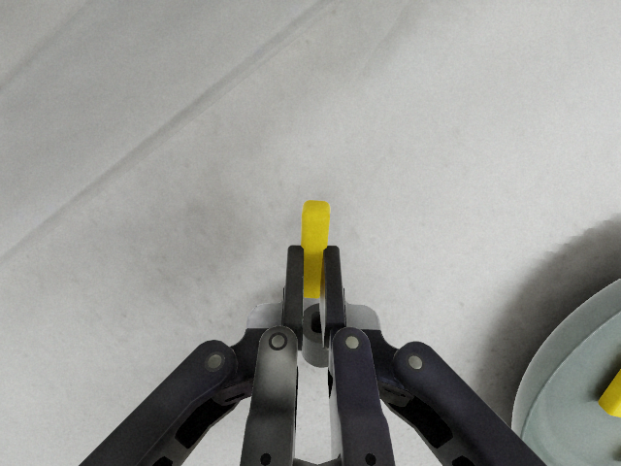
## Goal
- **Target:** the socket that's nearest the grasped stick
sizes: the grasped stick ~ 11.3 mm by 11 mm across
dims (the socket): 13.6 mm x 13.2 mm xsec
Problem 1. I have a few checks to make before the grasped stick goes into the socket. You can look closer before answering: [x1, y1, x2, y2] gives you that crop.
[230, 230, 390, 390]
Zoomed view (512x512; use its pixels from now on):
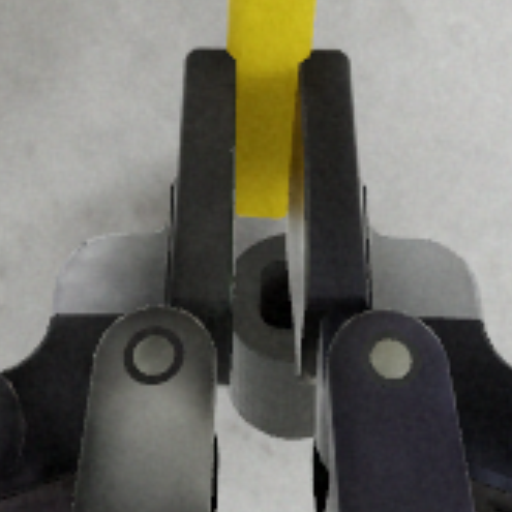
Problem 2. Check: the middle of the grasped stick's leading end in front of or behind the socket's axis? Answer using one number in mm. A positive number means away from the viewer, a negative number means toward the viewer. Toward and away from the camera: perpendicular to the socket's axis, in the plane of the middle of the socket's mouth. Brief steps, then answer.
Leading end at (260, 195), socket at (297, 294)
Gap along the axis ≈ 28.6 mm
Pushed straight in, it lands at (258, 298)
Its miss has a component of 6.5 px toward the viewer
Scale that way ≈ 5.03 px/mm
Offset = 6.5 / 5.03 = 1.3 mm
Answer: -1.3
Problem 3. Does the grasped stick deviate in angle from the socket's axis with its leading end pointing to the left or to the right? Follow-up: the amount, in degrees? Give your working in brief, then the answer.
Leading end at (260, 195)
30 mm back along its center line: (268, 57)
If it were straight, that would be at (263, 55)
The difference has a component of 5.0 px to the right
At about 7.43 px/mm, that's 5.0 / 7.43 = 0.7 mm
Its tail end leans asin(0.7 / 30) = 1° that way, so its leading end points to the left
Answer: Left, 1 deg
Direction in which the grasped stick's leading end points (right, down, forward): [-0.03, 0.74, 0.67]
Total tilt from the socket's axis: 1 deg
